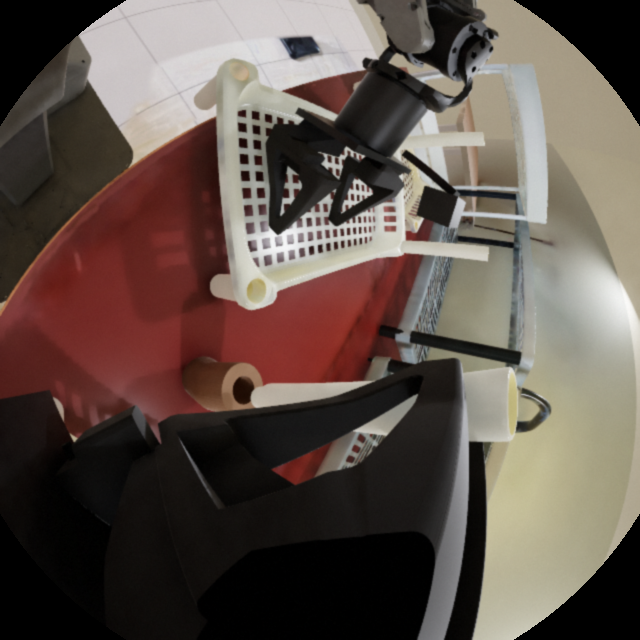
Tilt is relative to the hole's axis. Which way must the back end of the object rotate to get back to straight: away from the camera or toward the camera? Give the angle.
Away from the camera, 19°
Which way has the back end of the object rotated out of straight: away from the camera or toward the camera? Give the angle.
Toward the camera, 19°
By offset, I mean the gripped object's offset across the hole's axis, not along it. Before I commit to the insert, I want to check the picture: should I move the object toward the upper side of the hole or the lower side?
Move it toward the upper side in the picture.
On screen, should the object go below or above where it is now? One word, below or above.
above
